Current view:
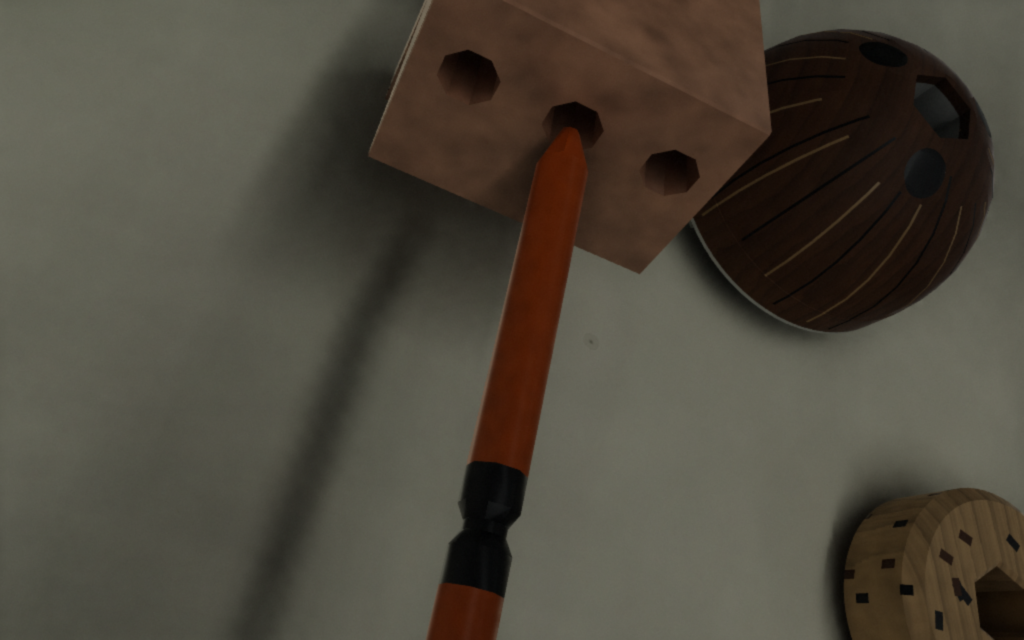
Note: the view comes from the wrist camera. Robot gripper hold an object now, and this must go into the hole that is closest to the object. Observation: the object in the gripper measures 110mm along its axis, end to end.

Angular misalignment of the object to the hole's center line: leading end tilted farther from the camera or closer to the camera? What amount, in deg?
12° closer
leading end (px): (569, 133)
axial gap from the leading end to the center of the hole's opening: 0.4 mm
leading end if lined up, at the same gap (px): (572, 129)
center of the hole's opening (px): (572, 127)
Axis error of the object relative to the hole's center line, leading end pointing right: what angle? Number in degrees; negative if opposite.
3
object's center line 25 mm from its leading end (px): (536, 289)
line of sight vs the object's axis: 50°
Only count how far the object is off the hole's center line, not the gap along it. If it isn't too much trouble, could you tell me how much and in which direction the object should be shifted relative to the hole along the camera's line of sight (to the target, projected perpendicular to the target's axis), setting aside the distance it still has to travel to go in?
0.7 mm toward the camera
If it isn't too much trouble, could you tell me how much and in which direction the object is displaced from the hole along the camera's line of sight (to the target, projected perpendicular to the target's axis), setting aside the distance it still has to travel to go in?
0.7 mm away from the camera
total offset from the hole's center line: 0.7 mm
